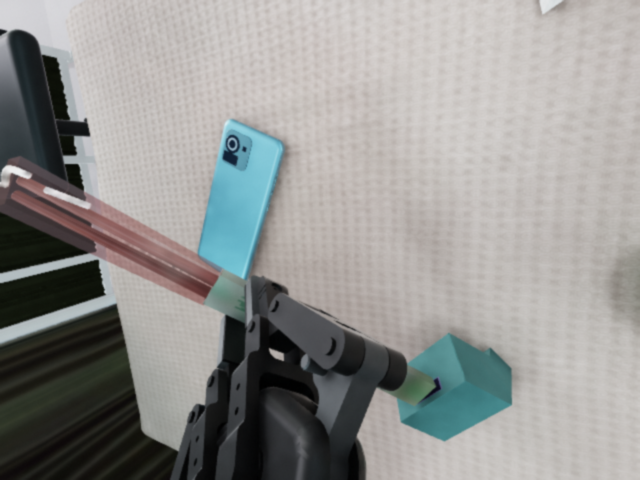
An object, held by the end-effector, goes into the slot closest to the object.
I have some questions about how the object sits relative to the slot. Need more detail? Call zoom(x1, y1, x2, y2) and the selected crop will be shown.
zoom(390, 340, 490, 440)
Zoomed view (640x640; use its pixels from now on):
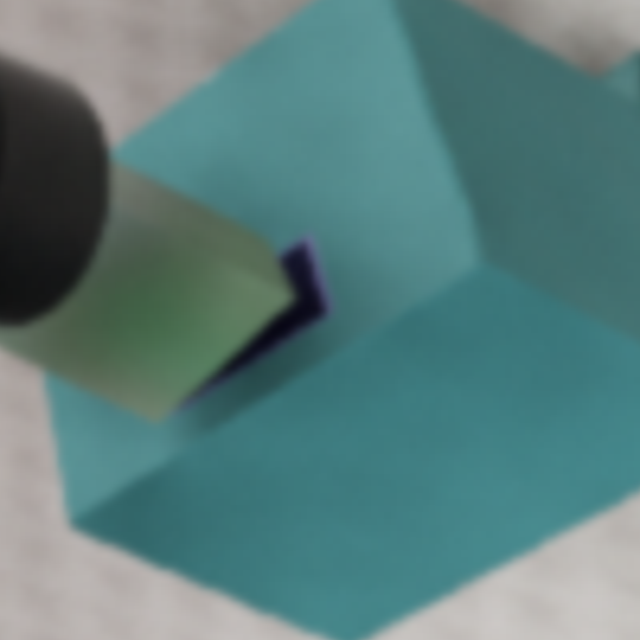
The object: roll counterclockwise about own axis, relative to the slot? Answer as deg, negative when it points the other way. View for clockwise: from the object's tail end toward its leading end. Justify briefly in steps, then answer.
Across its leading end, its midline runs from [147, 395] to [281, 267]
Matched to the slot, that would run from [142, 378] to [287, 284]
So it's rolled about 11° counterclockwise
Answer: +11
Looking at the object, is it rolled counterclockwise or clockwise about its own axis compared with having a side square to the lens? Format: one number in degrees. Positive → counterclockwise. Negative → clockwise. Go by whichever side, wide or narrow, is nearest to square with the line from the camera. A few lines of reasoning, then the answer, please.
Across its leading end, its midline runs from [147, 395] to [281, 267]
Square to the camera, that would run from [177, 432] to [249, 234]
So it's rolled about 34° clockwise
Answer: -34
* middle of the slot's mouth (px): [240, 325]
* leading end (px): [213, 332]
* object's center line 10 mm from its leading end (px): [143, 297]
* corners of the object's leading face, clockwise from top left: [136, 365], [267, 238], [295, 297], [159, 426]
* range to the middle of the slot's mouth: 26.8 cm
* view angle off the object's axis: 48°
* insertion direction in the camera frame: [0.82, 0.49, 0.29]
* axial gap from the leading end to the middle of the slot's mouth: 4.5 mm
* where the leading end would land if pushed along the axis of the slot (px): [244, 347]
